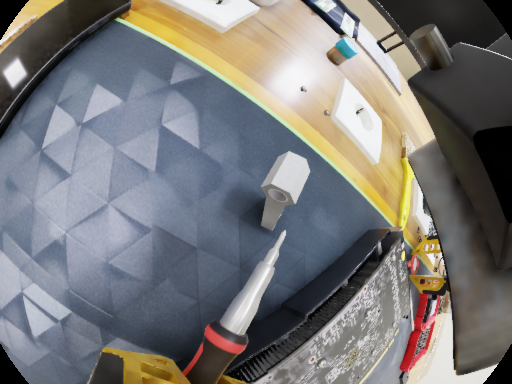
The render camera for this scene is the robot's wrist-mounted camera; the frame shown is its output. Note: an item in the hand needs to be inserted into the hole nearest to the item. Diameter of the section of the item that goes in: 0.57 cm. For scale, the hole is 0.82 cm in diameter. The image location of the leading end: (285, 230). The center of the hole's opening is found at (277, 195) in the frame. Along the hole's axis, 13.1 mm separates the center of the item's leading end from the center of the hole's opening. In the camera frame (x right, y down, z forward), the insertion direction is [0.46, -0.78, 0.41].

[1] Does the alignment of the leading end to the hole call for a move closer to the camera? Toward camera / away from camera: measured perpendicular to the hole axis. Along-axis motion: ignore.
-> no
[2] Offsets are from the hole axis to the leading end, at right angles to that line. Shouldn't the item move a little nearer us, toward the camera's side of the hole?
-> No
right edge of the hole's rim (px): (286, 199)
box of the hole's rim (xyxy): [269, 189, 286, 201]
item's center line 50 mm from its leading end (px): (220, 345)
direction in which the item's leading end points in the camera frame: [0.47, -0.78, 0.41]
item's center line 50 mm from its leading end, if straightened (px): (222, 345)
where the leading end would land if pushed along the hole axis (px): (298, 202)
